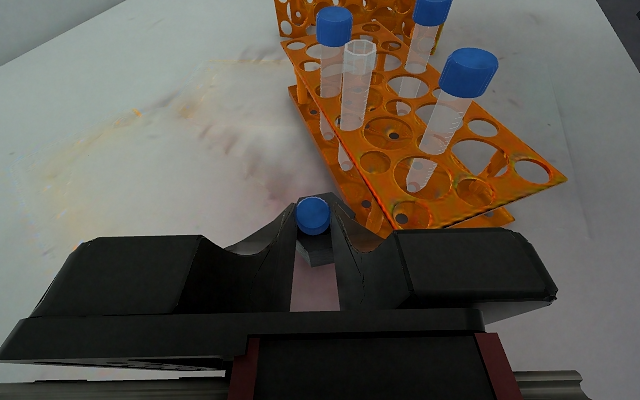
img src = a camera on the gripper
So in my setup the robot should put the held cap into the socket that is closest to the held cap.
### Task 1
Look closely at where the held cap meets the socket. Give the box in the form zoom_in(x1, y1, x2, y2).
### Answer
zoom_in(260, 170, 360, 270)
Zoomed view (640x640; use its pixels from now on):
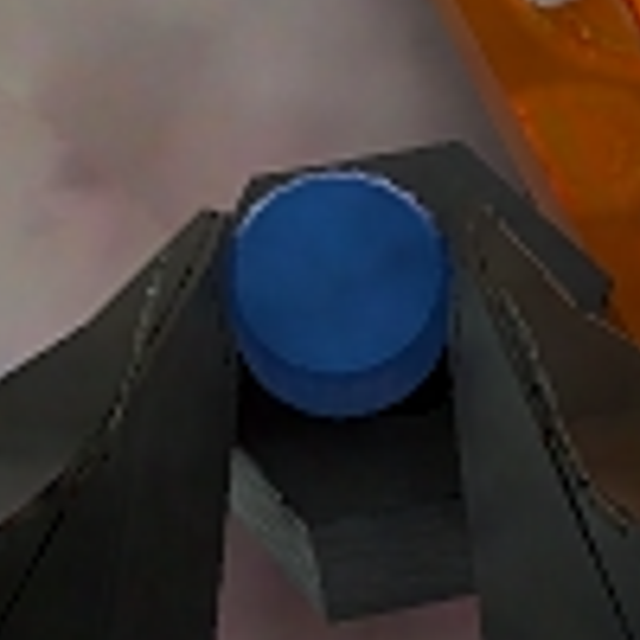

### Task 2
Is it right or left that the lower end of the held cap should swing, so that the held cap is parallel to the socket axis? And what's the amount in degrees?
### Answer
0°

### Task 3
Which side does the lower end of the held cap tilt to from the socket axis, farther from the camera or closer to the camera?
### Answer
Farther

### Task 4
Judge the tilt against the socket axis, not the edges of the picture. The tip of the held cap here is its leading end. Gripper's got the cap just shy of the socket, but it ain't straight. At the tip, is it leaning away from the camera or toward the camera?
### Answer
Away

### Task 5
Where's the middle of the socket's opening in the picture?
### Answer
x=389, y=316

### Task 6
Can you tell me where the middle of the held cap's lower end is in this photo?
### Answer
x=342, y=309

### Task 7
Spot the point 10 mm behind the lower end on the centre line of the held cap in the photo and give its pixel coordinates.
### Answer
x=338, y=280

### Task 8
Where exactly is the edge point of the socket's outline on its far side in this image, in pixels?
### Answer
x=378, y=223

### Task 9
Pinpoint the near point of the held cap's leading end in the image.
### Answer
x=353, y=416

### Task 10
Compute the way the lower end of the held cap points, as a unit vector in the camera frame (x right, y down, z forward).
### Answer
[0.01, 0.34, 0.94]

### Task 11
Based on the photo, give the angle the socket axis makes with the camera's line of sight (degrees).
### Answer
29

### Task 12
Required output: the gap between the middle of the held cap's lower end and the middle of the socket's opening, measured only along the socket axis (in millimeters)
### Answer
2.5

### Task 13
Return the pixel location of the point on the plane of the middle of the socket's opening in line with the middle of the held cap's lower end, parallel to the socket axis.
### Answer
x=343, y=321
